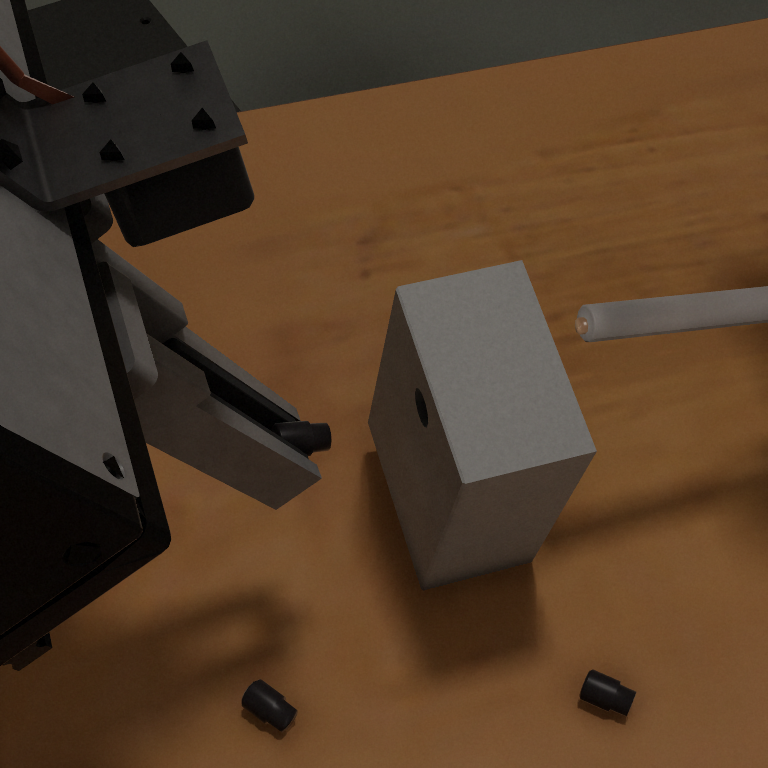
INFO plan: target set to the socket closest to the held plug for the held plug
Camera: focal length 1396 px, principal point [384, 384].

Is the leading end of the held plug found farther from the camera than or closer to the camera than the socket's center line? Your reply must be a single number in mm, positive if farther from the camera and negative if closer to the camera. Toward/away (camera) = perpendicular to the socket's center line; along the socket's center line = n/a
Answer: 0.9
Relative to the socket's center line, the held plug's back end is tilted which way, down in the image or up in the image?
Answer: up
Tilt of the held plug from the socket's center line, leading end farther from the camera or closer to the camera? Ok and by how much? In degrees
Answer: 10° farther
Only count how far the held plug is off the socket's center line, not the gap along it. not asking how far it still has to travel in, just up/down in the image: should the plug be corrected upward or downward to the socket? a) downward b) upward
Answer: b
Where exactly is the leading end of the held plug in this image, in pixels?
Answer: [326, 436]
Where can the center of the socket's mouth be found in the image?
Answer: [421, 407]
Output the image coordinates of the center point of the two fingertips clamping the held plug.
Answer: [283, 456]
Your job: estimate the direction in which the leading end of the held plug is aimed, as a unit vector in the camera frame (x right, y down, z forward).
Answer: [0.93, -0.07, 0.37]
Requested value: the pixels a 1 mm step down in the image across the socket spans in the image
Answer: 4.3
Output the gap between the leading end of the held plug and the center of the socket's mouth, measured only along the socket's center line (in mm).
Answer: 23.0
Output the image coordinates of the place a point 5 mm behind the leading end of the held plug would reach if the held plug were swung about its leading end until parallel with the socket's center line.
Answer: [305, 441]
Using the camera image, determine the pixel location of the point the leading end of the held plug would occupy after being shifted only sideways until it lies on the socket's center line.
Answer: [325, 430]
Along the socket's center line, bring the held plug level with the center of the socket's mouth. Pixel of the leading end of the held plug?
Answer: [422, 414]
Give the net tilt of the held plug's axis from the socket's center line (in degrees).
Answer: 13
